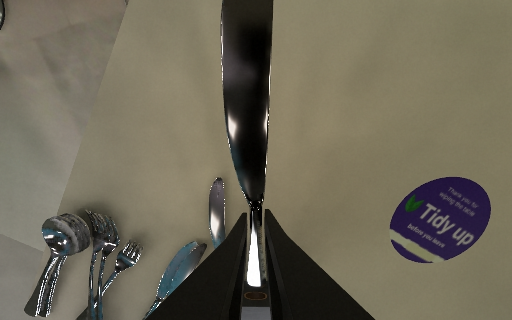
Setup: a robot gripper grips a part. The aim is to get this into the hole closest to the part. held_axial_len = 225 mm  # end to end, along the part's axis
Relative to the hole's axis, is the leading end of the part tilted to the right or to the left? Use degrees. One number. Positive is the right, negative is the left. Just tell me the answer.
-1
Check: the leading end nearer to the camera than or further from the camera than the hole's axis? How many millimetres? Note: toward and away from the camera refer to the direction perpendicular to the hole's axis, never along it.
further, 4.4 mm
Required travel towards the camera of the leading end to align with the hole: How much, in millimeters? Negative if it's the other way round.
4.4
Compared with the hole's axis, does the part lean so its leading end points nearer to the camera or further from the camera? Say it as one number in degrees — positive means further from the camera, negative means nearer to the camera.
0
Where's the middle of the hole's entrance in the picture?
[255, 295]
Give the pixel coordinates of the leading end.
[256, 287]
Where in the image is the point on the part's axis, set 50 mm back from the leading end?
[255, 260]
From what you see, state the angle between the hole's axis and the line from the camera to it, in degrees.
18°
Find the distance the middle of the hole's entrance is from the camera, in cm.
21.0 cm
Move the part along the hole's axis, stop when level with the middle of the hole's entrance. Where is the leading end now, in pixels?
[256, 290]
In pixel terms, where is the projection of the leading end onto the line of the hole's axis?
[255, 292]
